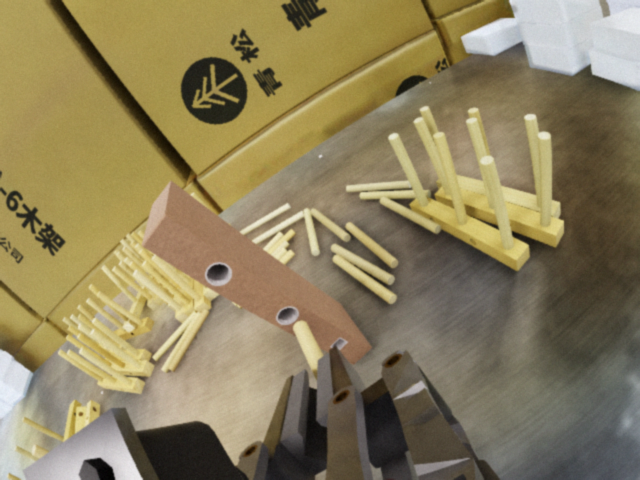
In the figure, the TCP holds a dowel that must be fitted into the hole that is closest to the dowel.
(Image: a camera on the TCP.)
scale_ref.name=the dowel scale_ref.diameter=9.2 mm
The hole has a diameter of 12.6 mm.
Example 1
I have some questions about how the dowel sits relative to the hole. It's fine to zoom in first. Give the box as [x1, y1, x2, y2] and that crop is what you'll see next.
[250, 280, 350, 380]
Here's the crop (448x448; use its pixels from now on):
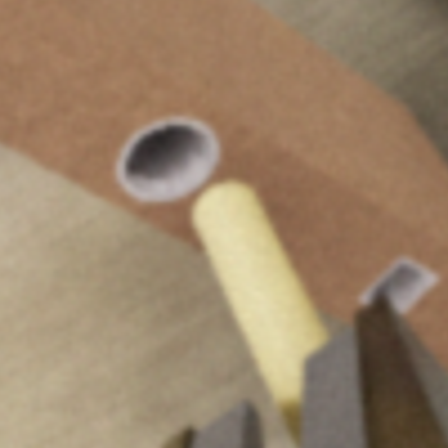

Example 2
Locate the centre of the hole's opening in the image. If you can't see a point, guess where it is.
[168, 160]

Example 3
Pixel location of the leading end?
[223, 205]

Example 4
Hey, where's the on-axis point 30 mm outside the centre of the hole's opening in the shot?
[239, 306]

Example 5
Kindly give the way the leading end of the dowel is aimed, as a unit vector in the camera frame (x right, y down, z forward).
[-0.35, -0.43, 0.83]

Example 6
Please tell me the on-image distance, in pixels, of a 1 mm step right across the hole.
7.1

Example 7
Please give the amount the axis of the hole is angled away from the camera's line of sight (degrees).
43 degrees

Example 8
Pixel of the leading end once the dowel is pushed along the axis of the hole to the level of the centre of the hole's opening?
[206, 172]

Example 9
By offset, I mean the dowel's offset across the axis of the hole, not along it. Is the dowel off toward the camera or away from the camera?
away from the camera

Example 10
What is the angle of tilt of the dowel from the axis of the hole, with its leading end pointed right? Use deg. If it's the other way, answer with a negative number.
1

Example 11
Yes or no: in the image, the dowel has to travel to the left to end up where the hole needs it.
Yes

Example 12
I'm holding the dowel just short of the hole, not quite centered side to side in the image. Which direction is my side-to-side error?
Rightward.
